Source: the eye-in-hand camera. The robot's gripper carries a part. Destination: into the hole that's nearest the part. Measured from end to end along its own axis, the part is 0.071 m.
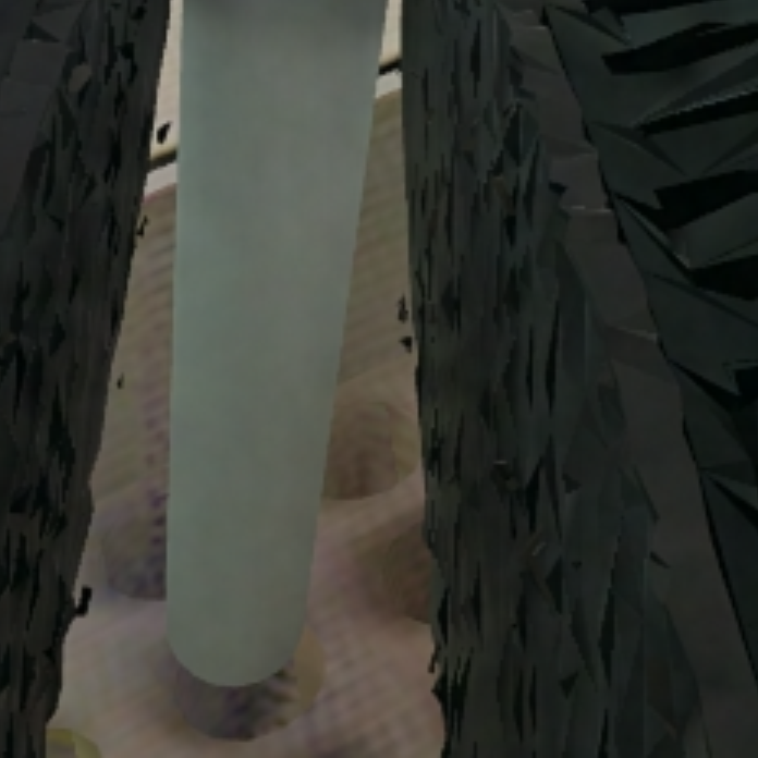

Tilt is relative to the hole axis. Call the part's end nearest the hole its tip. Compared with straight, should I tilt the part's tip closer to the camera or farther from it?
Closer to the camera.
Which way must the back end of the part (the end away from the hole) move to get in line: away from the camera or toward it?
Away from the camera
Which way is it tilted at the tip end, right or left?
left
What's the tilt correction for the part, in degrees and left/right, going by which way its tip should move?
8° right
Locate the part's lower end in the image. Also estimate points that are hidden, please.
(234, 621)
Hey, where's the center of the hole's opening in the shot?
(250, 676)
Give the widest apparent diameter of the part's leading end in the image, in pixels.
140
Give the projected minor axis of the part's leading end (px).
133
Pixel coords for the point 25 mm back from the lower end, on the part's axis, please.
(254, 377)
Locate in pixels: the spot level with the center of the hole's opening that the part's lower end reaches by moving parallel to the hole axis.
(246, 678)
